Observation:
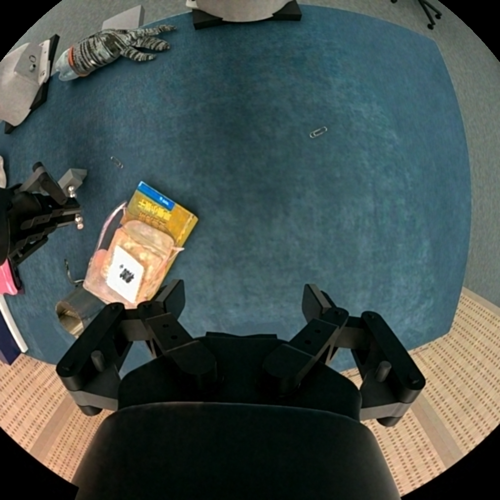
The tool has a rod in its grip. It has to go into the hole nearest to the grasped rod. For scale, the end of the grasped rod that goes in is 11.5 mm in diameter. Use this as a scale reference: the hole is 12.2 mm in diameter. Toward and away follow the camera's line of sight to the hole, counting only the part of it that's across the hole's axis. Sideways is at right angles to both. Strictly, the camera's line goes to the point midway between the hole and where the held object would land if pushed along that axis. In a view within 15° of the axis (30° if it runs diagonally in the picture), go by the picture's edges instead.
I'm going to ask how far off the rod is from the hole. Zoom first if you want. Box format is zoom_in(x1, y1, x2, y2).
zoom_in(10, 140, 110, 240)
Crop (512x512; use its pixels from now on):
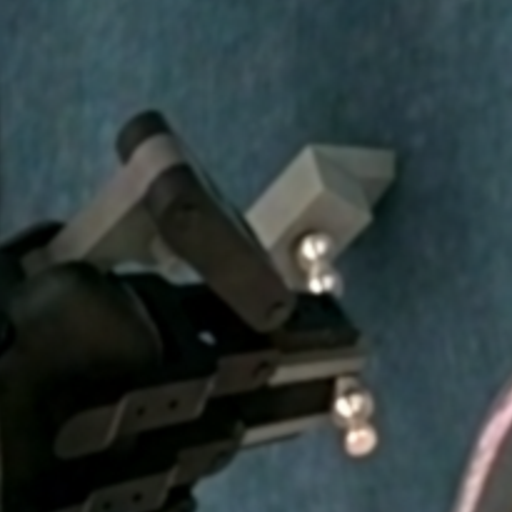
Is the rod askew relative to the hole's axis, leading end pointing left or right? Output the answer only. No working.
Right
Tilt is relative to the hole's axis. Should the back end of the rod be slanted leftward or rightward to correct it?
It should be slanted rightward.
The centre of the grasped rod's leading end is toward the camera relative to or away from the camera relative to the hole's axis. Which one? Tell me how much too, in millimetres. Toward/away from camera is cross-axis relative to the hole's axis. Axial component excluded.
Toward, 4 mm
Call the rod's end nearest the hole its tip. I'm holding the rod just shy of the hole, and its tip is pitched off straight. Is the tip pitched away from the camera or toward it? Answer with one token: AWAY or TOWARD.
AWAY
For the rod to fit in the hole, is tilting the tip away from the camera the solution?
No
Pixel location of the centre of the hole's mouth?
[305, 247]
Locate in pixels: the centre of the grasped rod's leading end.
[315, 248]
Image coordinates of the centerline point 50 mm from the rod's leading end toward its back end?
[340, 364]
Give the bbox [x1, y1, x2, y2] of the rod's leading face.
[297, 232, 333, 264]
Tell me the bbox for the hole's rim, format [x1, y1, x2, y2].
[287, 231, 323, 262]
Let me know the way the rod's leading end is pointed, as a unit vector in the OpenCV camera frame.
[-0.60, -0.76, 0.23]
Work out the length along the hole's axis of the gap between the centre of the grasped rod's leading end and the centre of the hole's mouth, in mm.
6 mm
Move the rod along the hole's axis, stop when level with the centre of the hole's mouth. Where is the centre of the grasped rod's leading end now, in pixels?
[311, 234]
